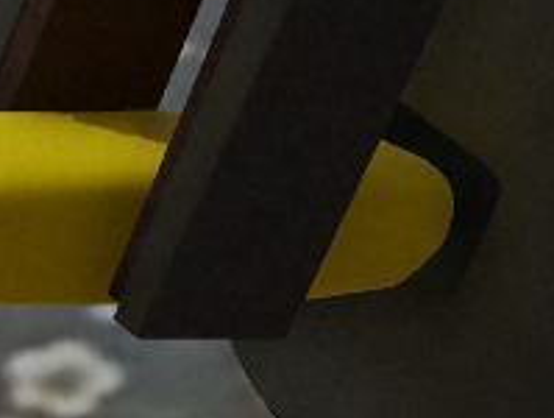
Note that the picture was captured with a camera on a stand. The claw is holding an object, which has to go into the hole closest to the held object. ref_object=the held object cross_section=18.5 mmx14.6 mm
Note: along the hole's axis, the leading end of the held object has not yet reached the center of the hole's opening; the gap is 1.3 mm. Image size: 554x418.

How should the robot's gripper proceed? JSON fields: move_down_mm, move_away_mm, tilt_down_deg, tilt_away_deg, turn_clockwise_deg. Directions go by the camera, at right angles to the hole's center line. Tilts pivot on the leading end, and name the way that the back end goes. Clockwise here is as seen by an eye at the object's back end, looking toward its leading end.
{"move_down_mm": -0.2, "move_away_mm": 0.1, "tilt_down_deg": -1, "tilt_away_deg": 0, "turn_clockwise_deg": 10}
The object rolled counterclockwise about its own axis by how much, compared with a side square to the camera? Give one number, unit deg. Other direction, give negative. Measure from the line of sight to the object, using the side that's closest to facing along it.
-21
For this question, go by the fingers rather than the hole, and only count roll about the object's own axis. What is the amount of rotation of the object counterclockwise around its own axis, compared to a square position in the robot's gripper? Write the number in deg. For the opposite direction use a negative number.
8
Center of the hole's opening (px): (410, 199)
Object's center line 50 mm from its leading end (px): (45, 208)
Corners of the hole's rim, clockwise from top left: (376, 82), (508, 181), (445, 319), (316, 217)
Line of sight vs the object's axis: 40°
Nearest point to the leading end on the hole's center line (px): (402, 199)
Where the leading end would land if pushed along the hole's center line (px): (411, 202)
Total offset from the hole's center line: 0 mm
